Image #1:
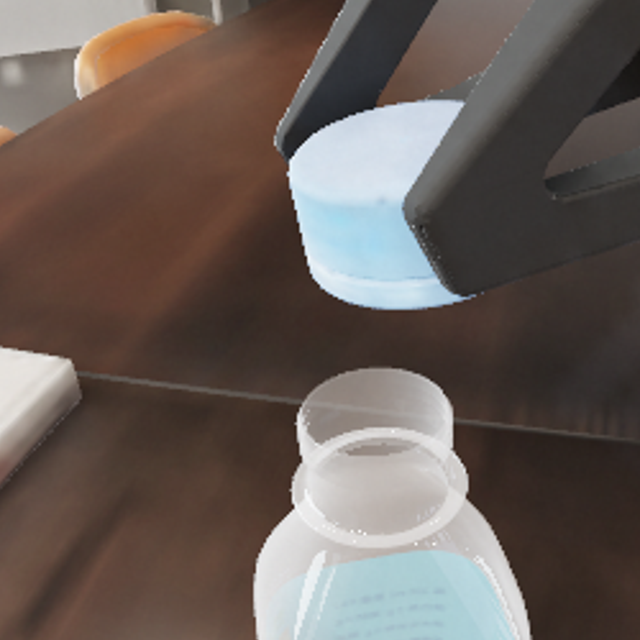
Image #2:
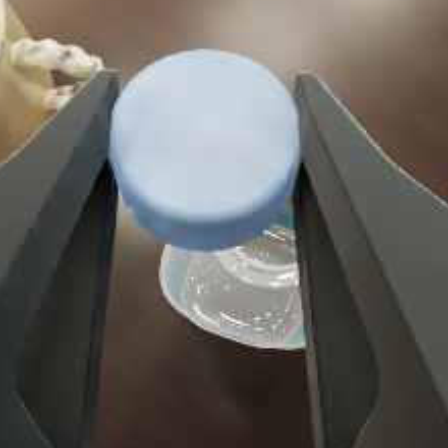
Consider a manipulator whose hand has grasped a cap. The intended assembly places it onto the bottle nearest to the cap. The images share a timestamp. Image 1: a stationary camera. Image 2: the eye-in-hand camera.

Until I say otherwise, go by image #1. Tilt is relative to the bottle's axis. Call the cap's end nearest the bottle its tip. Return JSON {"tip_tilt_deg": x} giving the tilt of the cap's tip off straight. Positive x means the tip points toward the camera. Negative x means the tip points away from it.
{"tip_tilt_deg": -3}
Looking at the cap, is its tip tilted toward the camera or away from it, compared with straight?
away
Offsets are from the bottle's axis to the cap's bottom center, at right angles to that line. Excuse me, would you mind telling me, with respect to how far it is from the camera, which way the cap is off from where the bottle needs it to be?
Too near the camera
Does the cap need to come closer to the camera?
No.
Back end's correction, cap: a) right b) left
a
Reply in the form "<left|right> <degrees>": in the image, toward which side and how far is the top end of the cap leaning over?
left 6
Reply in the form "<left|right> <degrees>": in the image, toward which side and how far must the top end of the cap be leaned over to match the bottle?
right 6
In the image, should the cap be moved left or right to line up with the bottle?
Left
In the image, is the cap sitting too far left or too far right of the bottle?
Right
